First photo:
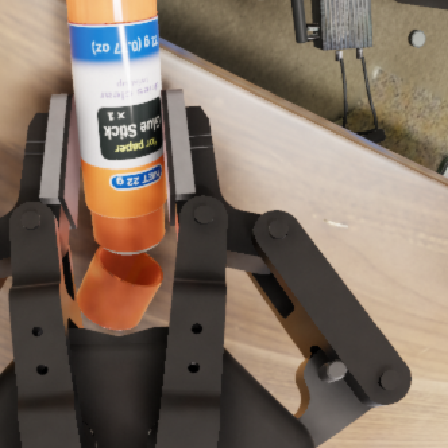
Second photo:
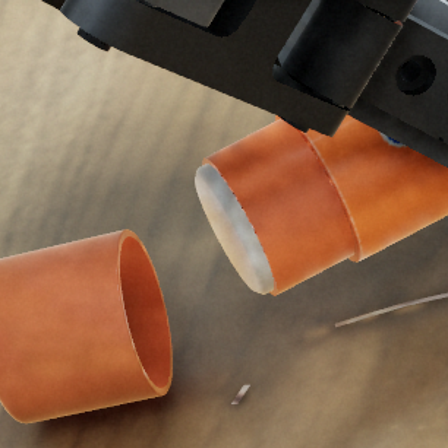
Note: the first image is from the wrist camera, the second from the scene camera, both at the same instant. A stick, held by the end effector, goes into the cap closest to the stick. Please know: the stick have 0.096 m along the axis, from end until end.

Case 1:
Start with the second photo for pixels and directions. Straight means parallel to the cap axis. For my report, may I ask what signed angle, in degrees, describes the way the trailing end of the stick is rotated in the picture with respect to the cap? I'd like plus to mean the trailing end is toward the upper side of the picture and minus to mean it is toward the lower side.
+15°
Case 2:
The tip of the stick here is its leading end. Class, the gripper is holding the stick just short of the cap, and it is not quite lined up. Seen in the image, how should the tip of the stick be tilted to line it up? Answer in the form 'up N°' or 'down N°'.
up 15°
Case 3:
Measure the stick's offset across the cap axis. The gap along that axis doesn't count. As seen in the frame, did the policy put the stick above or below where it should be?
Above
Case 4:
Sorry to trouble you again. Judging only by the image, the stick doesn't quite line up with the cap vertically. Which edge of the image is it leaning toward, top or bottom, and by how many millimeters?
Top, 9.4 mm
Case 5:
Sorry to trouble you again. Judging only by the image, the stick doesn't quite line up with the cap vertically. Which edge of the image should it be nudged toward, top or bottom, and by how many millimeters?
Bottom, 9.4 mm
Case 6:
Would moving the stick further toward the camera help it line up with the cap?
Yes
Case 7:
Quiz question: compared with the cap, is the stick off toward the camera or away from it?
Away from it
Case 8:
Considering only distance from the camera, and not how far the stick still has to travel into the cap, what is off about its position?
It is too far from the camera
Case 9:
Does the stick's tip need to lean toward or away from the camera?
It needs to lean away from the camera.
